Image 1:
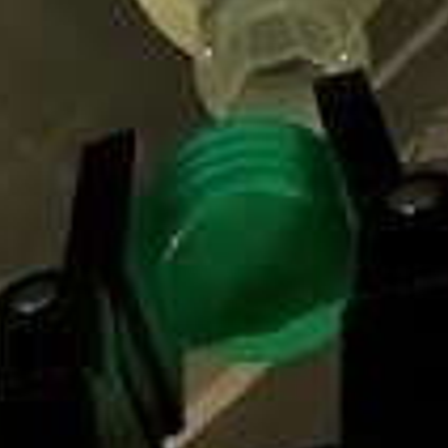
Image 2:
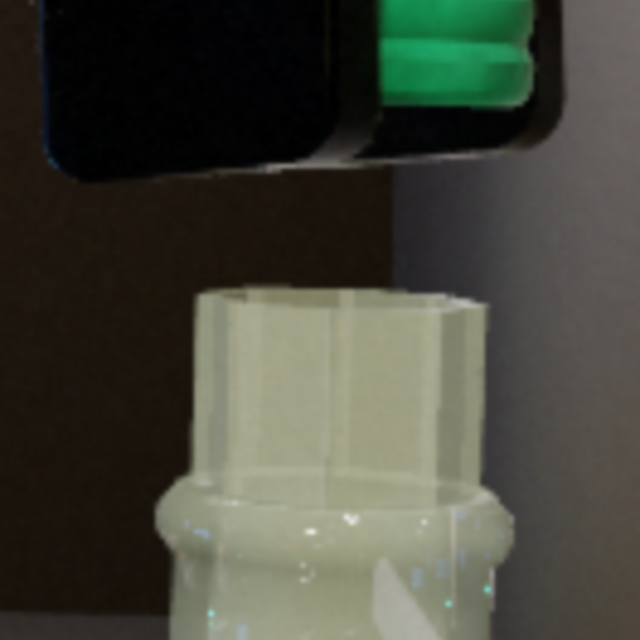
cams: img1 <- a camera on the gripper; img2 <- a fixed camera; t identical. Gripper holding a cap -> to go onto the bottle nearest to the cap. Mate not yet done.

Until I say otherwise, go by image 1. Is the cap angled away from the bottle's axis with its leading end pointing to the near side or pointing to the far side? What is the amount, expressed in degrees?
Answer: 1° to the near side
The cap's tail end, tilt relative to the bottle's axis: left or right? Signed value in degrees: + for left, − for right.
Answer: 0
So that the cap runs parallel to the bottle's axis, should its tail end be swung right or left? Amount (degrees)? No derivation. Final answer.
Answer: 0°
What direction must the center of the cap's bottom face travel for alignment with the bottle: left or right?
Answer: right
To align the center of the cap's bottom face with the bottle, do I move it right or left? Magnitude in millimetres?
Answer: 6.5 mm right
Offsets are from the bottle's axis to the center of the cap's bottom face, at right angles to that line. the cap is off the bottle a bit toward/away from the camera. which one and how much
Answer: away, 3.8 mm
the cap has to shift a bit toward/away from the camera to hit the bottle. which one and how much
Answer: toward, 3.8 mm
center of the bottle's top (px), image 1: (291, 116)
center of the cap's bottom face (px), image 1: (252, 203)
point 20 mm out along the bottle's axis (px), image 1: (303, 192)
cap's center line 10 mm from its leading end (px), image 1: (256, 246)
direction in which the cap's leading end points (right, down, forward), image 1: [0.03, -0.43, 0.90]
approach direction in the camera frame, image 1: [0.03, -0.42, 0.91]
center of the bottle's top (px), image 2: (340, 299)
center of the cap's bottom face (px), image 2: (340, 100)
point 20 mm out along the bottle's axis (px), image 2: (348, 21)
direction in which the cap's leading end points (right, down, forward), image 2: [-0.03, 1.00, 0.05]
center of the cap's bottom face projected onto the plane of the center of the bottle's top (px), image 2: (333, 307)
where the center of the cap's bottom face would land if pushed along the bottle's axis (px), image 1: (246, 148)
